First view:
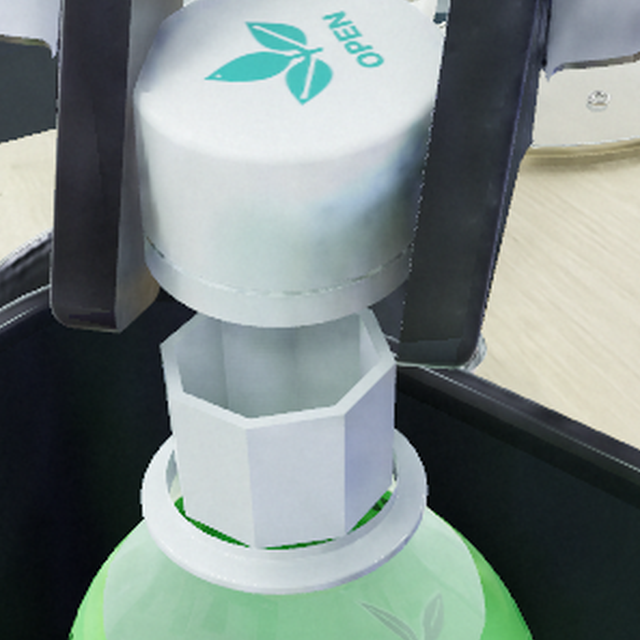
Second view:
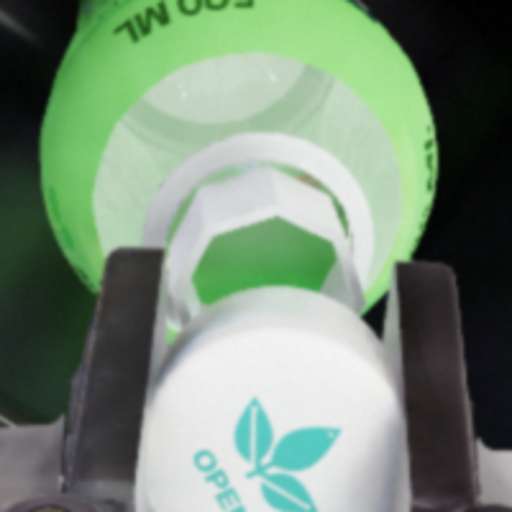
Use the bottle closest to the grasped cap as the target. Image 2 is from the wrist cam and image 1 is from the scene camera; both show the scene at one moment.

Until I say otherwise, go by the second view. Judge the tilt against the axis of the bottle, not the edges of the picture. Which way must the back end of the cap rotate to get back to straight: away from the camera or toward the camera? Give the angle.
Away from the camera, 9.7°

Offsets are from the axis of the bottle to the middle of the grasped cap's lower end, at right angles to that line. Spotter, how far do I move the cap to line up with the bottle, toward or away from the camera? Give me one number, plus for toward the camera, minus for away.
+10.5 mm

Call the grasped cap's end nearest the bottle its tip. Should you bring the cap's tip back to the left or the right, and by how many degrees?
The left, 2.9°

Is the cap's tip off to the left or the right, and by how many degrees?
The right, 2.9°

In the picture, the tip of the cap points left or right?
right
